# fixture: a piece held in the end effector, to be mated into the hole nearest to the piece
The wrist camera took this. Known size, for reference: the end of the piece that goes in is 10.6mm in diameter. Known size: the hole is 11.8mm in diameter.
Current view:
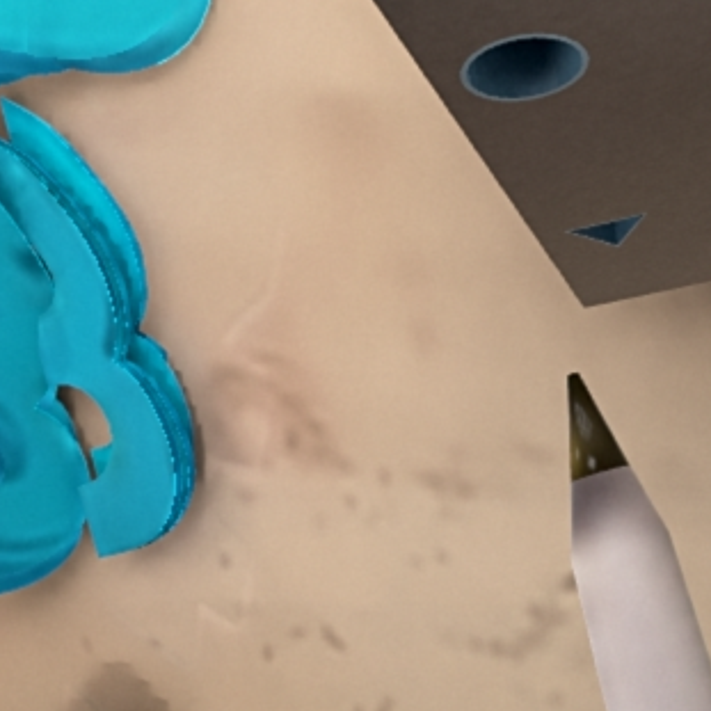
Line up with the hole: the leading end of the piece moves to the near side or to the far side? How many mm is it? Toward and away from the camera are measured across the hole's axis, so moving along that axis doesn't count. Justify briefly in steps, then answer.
Leading end at (572, 373), hole at (524, 68)
Gap along the axis ≈ 31.2 mm
Pushed straight in, it lands at (525, 76)
Its miss has a component of 8.0 px to the far side
Scale that way ≈ 4.91 px/mm
Offset = 8.0 / 4.91 = 1.6 mm
So: 1.6 mm to the near side

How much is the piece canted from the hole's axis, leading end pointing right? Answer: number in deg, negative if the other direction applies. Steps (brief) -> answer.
Leading end at (572, 373)
20 mm back along its center line: (629, 578)
If it were straight, that would be at (605, 581)
The difference has a component of 24.5 px right
At about 10.83 px/mm, that's 24.5 / 10.83 = 2.3 mm
Its back end leans asin(2.3 / 20) = 7° that way, so its leading end points left
So: -7

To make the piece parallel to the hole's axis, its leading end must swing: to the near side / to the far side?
Far side

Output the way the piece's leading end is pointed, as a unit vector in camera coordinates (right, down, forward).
[-0.27, -0.96, 0.08]

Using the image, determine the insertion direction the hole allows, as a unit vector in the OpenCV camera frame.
[-0.15, -0.96, 0.23]
